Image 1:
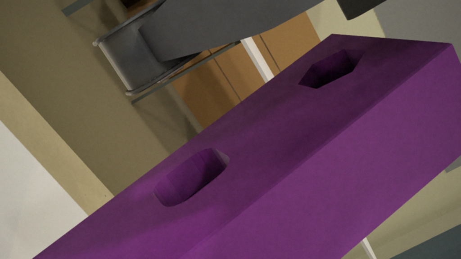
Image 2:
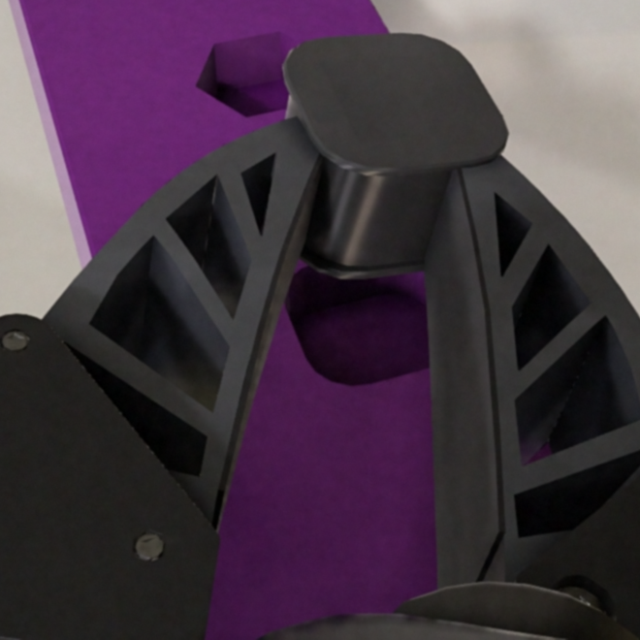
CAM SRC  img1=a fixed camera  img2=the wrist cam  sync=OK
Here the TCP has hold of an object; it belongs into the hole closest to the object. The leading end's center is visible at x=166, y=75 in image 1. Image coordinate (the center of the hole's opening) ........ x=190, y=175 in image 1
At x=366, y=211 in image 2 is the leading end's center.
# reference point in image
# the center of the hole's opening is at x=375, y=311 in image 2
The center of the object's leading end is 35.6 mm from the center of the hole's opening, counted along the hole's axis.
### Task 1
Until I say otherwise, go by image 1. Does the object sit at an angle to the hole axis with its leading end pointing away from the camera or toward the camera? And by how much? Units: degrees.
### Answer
9.6 deg toward
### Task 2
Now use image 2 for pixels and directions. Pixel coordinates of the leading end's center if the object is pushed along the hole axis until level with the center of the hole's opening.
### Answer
x=362, y=371
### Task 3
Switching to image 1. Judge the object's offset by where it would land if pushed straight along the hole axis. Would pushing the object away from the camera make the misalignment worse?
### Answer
No
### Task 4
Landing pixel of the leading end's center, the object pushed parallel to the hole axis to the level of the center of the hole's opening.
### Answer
x=222, y=160
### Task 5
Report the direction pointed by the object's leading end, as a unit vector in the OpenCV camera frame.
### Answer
[0.52, 0.83, 0.21]
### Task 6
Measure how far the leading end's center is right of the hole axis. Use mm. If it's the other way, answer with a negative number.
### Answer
12
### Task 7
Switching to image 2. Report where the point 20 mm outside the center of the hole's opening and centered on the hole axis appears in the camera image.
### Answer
x=378, y=226
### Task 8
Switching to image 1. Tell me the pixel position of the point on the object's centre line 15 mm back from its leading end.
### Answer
x=140, y=35
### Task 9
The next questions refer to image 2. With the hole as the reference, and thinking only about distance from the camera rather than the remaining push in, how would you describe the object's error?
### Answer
Closer to the camera than the target
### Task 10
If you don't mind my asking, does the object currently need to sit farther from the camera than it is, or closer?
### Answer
farther
